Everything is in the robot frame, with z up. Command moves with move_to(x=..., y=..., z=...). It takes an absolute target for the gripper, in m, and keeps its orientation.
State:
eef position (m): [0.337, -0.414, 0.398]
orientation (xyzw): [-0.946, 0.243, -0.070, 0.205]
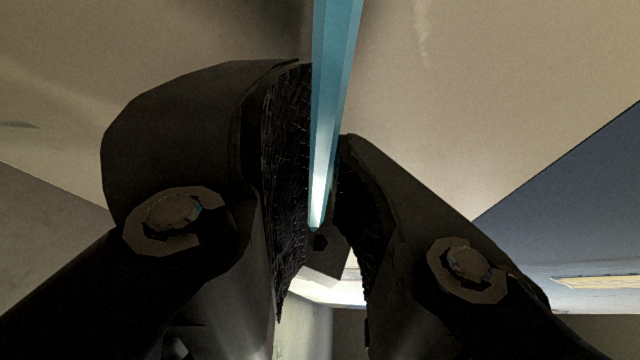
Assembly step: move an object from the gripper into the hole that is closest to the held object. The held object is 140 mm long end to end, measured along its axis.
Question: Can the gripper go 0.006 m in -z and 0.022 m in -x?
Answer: move_to(x=0.315, y=-0.414, z=0.392)

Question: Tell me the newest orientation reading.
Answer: [-0.946, 0.243, -0.070, 0.205]
